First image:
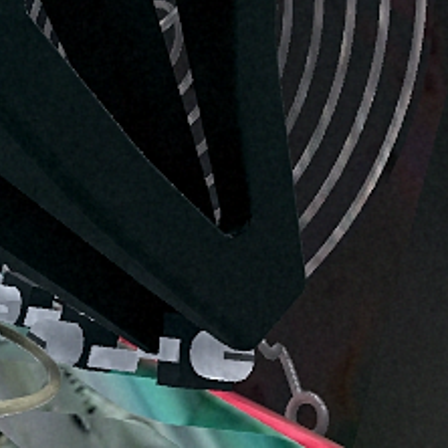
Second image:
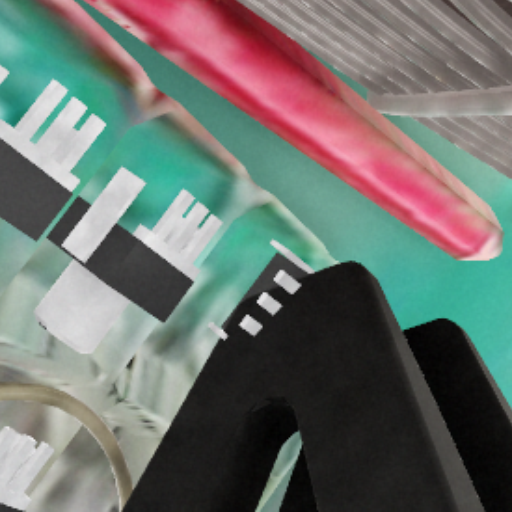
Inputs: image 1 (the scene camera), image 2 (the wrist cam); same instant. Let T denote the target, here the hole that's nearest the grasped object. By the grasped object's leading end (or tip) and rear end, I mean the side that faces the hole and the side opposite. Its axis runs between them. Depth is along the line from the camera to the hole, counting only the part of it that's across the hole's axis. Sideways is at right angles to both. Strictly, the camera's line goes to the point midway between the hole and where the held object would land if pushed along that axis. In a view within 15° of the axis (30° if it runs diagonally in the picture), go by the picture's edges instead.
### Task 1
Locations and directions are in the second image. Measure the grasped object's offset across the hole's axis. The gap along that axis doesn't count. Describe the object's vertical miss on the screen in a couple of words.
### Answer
Too far up
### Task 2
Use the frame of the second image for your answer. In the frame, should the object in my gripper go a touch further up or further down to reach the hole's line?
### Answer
down
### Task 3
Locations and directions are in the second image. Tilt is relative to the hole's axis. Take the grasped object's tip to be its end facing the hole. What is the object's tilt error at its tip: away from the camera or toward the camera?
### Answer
The tip is off by 15° away from the camera.
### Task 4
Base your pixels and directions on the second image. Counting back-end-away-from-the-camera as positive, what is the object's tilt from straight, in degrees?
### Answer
-15 degrees
